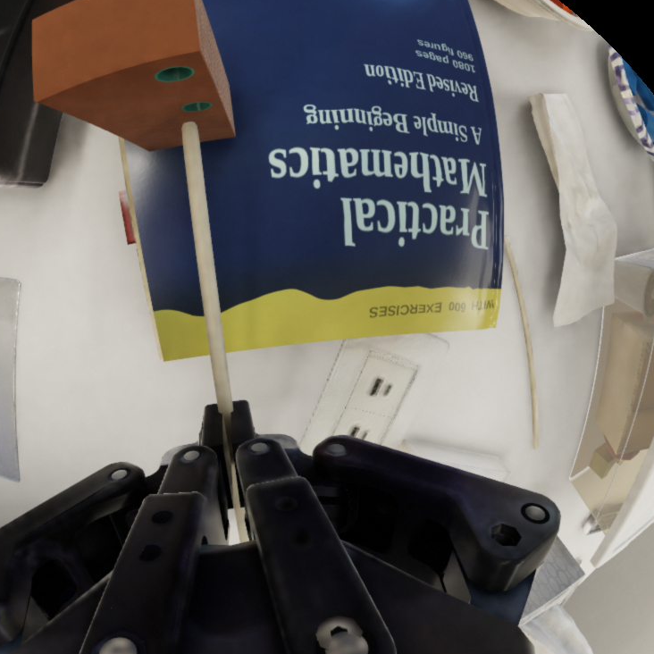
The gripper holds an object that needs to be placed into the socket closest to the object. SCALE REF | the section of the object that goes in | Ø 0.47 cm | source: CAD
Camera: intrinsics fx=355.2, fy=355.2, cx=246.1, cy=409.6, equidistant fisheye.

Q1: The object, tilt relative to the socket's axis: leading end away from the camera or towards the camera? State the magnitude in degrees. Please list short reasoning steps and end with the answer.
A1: If it were straight, the object would be seen about 73° from end-on
It's seen about 72° from end-on
Its tail end leans 73 - 72 = 1° towards the camera, so its leading end points away from the camera
Answer: 1° away
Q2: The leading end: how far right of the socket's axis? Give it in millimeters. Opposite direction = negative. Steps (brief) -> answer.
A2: Leading end at (189, 123), socket at (196, 106)
Gap along the axis ≈ 4.2 mm
Pushed straight in, it lands at (187, 110)
Its miss has a component of 9.7 px left
Scale that way ≈ 3.65 px/mm
Offset = 9.7 / 3.65 = 2.7 mm
Answer: -2.7
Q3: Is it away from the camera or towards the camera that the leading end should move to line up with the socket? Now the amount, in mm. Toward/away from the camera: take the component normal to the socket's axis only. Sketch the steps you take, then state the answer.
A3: Leading end at (189, 123), socket at (196, 106)
Gap along the axis ≈ 4.2 mm
Pushed straight in, it lands at (187, 110)
Its miss has a component of 2.6 px away from the camera
Scale that way ≈ 1.06 px/mm
Offset = 2.6 / 1.06 = 2.5 mm
Answer: 2.5 mm towards
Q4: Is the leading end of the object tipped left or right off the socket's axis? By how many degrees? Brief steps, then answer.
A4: Leading end at (189, 123)
50 mm back along its center line: (208, 287)
If it were straight, that would be at (210, 286)
The difference has a component of 1.8 px left
At about 3.4 px/mm, that's 1.8 / 3.4 = 0.5 mm
Its tail end leans asin(0.5 / 50) = 1° that way, so its leading end points right
Answer: 1° right
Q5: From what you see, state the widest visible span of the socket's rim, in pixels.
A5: 27
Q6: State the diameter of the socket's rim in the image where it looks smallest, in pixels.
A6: 8
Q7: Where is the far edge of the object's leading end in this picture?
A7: (189, 125)
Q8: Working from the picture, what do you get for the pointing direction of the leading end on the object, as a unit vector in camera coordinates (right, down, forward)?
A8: [-0.10, -0.87, -0.49]
